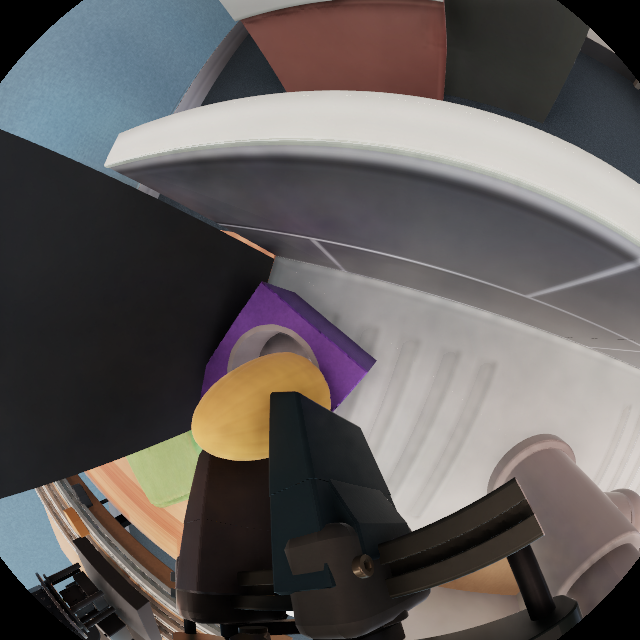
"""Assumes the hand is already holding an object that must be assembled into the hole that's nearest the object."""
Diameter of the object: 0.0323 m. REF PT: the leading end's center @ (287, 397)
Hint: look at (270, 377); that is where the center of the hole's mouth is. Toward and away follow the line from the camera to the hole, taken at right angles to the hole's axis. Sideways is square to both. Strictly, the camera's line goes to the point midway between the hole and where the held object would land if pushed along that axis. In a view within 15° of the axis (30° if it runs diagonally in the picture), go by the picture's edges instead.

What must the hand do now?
Tilt the object's tail end 3 degrees down in the image and 4 degrees toward the camera, pivoting on its leading end. Shift the object 9.5 mm up in the image and 5.5 mm away from the camera. Then push it straight in.
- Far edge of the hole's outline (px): (235, 392)
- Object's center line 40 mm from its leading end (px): (207, 430)
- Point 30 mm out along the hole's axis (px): (222, 392)
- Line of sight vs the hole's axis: 29 degrees
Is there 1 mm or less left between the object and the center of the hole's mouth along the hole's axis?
No
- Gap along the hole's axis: 4.8 mm
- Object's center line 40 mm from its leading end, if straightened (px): (217, 435)
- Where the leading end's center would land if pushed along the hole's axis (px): (292, 394)
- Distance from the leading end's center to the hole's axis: 10.9 mm
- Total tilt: 4 degrees
